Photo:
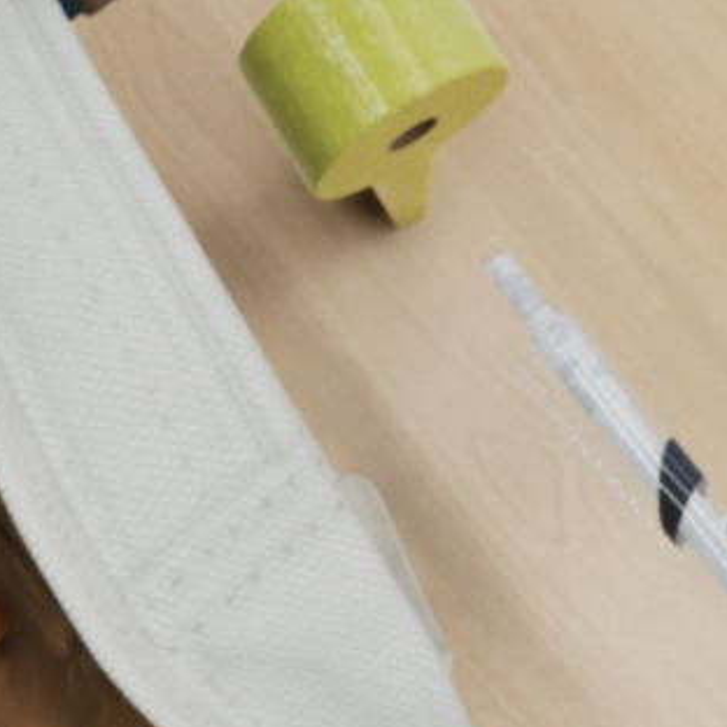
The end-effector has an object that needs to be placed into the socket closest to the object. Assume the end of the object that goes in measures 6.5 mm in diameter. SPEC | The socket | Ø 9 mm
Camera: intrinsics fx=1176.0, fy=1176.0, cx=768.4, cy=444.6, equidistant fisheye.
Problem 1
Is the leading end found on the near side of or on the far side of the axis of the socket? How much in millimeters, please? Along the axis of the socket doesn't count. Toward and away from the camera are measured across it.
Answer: near side, 2.5 mm

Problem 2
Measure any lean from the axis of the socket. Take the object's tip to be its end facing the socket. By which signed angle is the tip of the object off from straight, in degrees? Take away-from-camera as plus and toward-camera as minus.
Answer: +11.9°

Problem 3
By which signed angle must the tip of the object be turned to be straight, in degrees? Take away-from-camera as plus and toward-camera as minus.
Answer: -11.9°

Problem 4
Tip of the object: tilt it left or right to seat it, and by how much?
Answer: Right by 4.3°

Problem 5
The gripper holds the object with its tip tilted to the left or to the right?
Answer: The tip is tilted to the left.
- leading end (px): [485, 247]
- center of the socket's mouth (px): [413, 134]
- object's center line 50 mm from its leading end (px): [677, 494]
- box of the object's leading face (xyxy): [471, 235, 499, 258]
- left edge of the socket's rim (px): [390, 149]
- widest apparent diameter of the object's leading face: 35 px
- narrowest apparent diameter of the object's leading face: 11 px
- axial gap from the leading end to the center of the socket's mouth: 22.7 mm
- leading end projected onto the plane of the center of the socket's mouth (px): [411, 131]
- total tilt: 12.7°
